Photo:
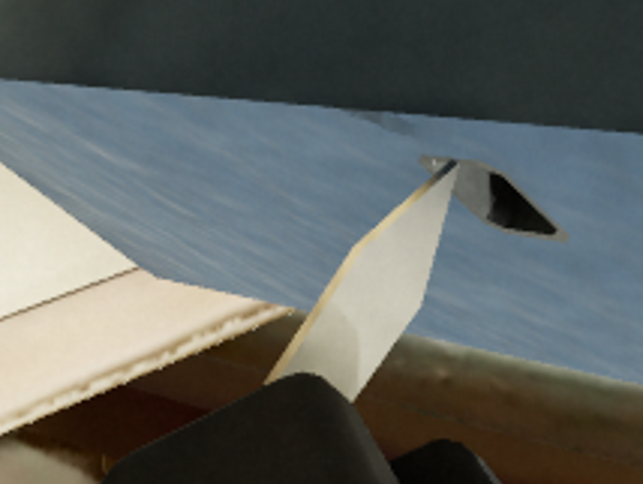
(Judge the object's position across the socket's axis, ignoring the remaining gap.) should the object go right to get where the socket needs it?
yes

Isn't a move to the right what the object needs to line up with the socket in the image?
Yes

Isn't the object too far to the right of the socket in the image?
No

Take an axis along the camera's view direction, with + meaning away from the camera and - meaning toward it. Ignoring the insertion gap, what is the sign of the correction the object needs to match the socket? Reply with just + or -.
+

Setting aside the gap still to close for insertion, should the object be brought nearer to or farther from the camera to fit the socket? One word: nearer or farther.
farther

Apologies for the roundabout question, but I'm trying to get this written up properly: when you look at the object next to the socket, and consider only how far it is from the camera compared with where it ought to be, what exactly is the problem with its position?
It's too close to the camera

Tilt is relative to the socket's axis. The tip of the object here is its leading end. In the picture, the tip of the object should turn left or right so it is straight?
left

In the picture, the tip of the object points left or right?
right

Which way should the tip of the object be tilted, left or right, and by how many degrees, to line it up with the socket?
Left, 6.5 degrees
